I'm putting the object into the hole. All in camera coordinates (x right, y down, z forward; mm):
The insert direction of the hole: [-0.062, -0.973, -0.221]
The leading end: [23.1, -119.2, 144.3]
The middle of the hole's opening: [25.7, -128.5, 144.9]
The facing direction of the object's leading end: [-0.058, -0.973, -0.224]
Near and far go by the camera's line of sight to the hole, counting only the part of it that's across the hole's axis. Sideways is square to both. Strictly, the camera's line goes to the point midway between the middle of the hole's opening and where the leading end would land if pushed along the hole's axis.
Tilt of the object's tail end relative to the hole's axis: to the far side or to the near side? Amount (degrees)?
0.1° to the far side
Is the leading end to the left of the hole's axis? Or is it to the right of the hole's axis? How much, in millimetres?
2.7 mm left
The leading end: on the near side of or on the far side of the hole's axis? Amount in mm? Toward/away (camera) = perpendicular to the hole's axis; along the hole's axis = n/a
3.2 mm to the near side
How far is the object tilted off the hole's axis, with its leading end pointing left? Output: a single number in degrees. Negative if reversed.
-0.2
